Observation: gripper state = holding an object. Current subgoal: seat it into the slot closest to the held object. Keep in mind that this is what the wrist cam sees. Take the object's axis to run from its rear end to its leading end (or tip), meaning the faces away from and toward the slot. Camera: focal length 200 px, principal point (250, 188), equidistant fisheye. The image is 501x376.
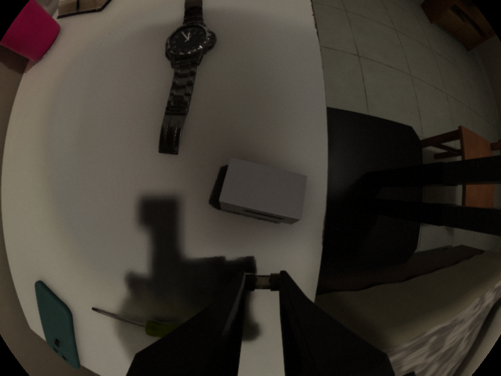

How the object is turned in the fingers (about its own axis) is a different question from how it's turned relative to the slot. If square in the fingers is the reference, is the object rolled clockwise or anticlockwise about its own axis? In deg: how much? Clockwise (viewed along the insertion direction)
Clockwise, 1 degree

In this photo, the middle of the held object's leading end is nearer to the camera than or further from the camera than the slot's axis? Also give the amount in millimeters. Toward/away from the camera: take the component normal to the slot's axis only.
Unclear from this view: somewhere between 1.0 mm nearer and 11.0 mm further. I'd look again from closer, or from another side.

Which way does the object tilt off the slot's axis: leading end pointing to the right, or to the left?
Left

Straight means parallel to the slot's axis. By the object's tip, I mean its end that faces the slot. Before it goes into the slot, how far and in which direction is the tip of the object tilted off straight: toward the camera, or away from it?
9° away from the camera

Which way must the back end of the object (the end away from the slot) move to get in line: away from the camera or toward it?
Away from the camera

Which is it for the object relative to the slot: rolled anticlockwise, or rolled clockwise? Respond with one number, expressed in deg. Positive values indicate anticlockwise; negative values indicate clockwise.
8
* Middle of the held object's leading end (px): (262, 273)
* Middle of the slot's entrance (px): (263, 214)
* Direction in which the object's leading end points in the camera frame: [0.02, -0.87, 0.49]
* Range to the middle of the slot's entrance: 11.8 cm
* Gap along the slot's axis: 33.8 mm
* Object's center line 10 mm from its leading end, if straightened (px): (259, 289)
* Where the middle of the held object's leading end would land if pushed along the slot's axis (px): (273, 217)
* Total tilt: 14 degrees
